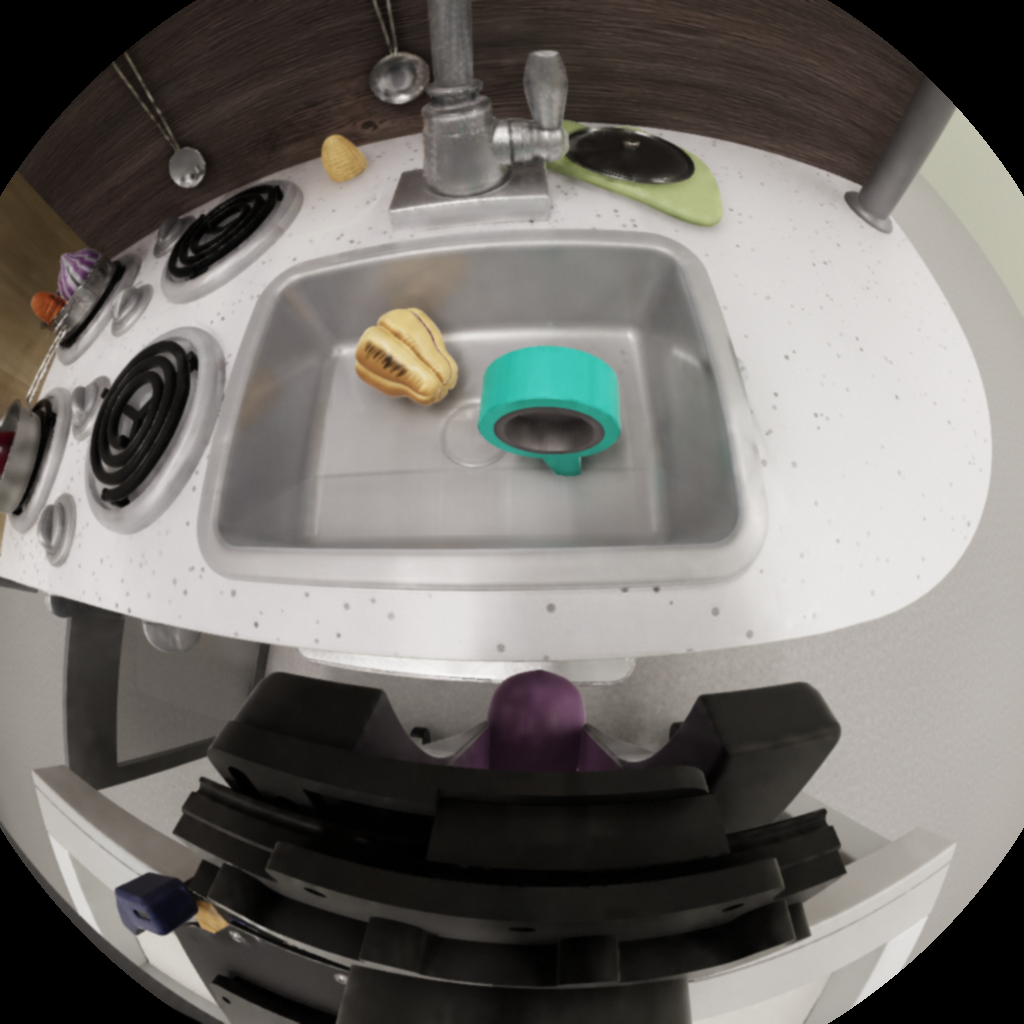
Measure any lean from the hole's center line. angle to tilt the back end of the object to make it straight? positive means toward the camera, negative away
-2°
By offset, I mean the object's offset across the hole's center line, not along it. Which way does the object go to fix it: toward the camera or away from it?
Away from the camera, 2 mm.
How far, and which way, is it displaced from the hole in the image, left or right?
2 mm right
